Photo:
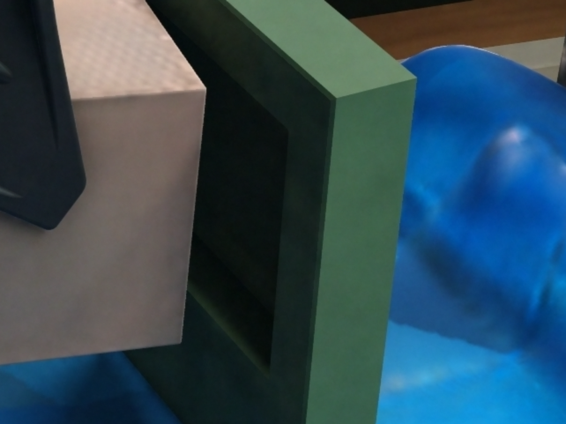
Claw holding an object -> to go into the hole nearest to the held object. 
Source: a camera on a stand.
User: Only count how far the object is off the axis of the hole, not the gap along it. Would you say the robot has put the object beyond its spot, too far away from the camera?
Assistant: Yes

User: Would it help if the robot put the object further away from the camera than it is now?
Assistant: No

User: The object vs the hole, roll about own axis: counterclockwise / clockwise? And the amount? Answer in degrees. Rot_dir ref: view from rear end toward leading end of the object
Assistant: 1° counterclockwise

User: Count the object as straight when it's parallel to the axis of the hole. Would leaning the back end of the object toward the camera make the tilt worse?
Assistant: No

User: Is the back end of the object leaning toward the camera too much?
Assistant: No

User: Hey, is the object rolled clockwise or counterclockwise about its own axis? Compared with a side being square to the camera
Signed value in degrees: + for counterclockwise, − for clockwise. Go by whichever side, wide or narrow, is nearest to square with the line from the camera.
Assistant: -31

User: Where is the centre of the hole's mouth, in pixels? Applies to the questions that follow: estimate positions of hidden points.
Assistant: (207, 187)

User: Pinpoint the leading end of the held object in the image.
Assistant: (150, 150)

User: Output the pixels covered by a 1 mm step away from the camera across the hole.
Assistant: 2.0

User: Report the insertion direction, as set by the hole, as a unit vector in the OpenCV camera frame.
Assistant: [0.86, -0.25, 0.45]

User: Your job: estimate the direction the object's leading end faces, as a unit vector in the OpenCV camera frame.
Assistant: [0.93, -0.10, 0.36]

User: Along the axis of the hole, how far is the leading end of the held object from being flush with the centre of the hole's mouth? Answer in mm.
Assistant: 7.6 mm

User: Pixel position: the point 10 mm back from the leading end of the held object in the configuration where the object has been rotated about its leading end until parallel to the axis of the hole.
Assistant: (107, 161)

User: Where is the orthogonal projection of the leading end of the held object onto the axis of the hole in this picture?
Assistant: (175, 195)

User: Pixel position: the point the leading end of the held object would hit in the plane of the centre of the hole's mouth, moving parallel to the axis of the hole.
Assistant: (182, 142)
